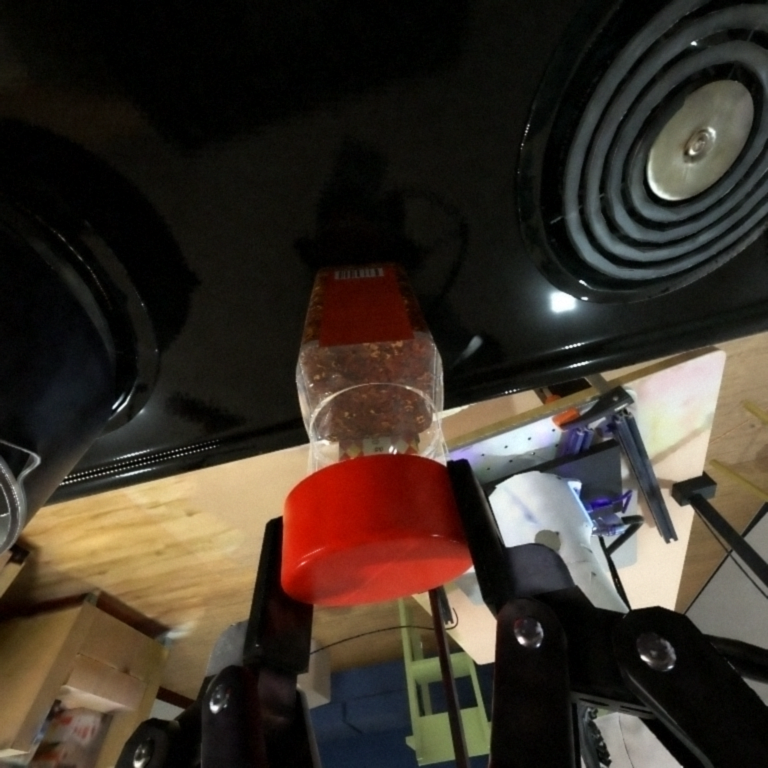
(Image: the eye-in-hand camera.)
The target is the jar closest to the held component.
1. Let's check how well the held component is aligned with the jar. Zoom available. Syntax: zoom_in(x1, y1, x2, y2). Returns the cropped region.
zoom_in(180, 340, 480, 640)
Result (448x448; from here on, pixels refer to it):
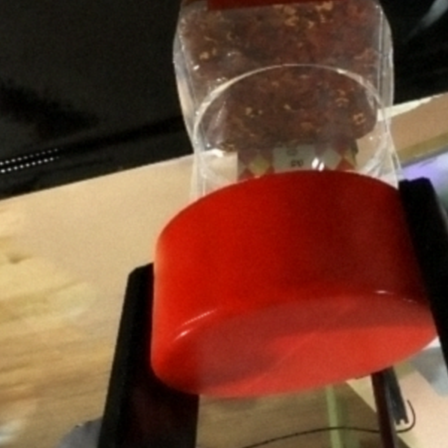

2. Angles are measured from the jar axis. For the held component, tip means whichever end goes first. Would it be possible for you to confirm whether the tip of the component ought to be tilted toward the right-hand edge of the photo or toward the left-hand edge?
It ought to be tilted toward the right-hand edge.

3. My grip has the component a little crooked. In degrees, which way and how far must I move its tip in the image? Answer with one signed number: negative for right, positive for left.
-3°

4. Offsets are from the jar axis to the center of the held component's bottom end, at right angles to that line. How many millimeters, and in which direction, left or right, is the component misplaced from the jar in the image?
3 mm, left

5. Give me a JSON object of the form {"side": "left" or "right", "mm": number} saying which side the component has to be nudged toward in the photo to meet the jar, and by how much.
{"side": "right", "mm": 3}

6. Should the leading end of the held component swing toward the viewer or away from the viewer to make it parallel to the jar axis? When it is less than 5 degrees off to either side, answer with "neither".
away
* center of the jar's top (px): [300, 210]
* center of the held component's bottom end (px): [289, 243]
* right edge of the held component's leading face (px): [416, 223]
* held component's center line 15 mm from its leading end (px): [299, 315]
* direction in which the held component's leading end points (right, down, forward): [-0.15, -0.70, 0.70]
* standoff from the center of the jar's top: 9 mm
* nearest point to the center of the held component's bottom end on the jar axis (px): [303, 243]
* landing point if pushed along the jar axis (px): [286, 211]
